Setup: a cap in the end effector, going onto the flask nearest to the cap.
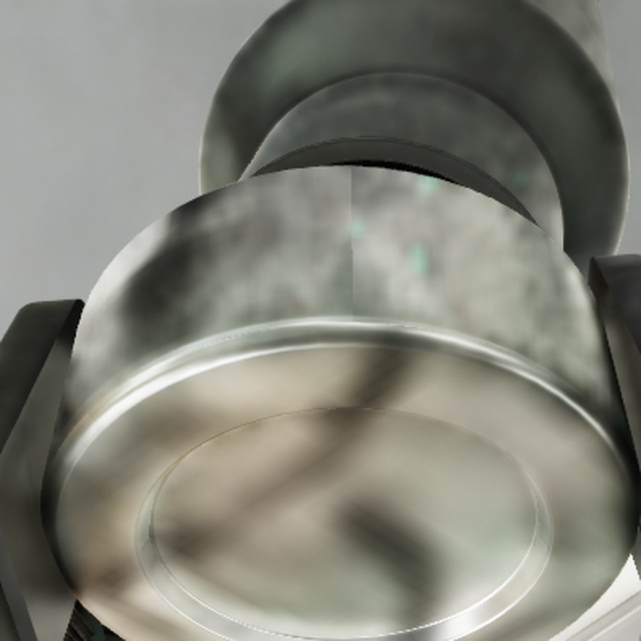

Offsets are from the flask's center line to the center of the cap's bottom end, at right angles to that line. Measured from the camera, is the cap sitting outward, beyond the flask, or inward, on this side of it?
Inward

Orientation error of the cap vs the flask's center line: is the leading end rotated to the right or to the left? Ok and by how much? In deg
Left, 11.8°

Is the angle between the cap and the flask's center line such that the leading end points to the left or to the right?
Left

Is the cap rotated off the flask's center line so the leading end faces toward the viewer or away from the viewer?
Toward

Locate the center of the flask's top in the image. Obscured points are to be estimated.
(376, 320)

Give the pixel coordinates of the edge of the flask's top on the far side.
(335, 469)

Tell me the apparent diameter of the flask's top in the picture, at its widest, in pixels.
375 px

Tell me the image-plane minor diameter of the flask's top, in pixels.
331 px

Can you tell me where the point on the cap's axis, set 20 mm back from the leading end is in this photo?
(346, 527)

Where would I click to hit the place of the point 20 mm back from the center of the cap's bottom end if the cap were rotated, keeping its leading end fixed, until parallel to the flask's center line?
(313, 488)

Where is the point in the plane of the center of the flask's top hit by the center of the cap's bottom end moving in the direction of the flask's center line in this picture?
(373, 283)
